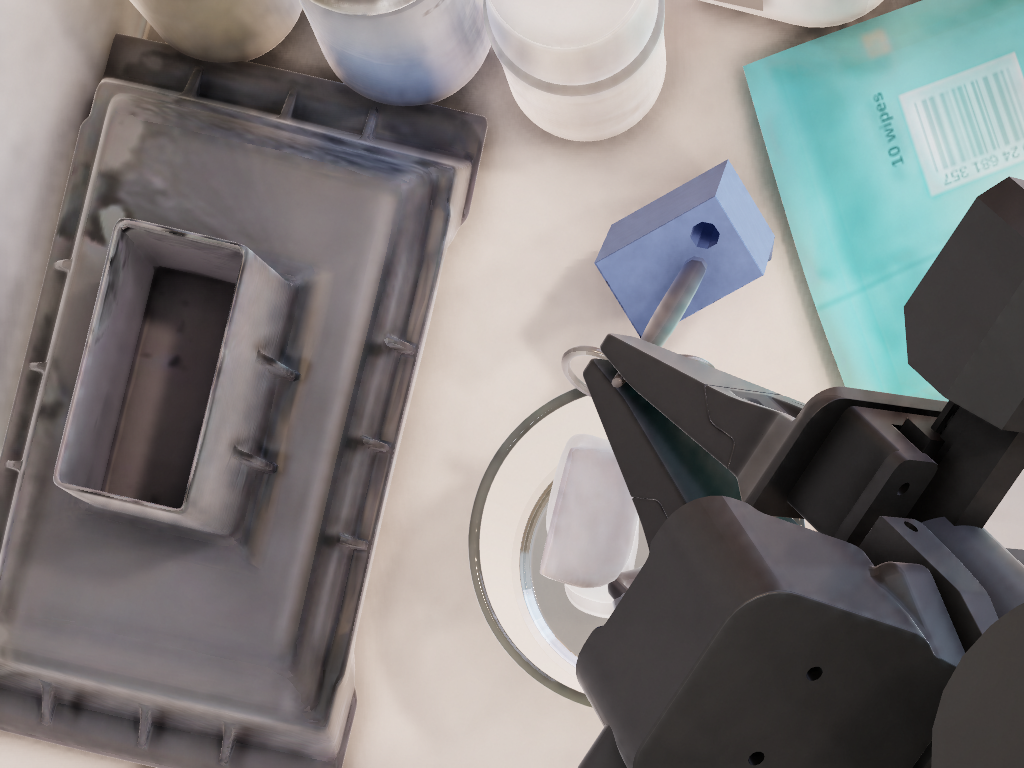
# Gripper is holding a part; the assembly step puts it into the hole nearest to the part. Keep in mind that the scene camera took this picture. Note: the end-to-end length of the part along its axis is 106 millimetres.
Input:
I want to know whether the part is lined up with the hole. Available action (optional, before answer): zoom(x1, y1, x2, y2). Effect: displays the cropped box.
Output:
zoom(650, 200, 770, 320)
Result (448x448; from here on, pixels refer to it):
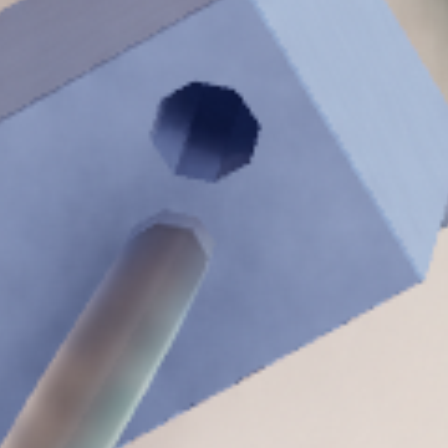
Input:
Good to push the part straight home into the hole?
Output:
Not yet. Swing the part's rear end 4° right, pivoting on its leading end. Shift the part 6.9 mm towards the camera. Then guide it straight in.
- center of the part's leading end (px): x=171, y=249
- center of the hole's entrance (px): x=205, y=131
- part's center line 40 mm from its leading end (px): x=72, y=400
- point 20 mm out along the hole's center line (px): x=176, y=215
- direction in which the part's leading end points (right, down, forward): [0.20, -0.26, 0.94]
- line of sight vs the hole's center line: 16°
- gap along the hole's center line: 4.2 mm
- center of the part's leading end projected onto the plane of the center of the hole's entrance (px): x=177, y=231
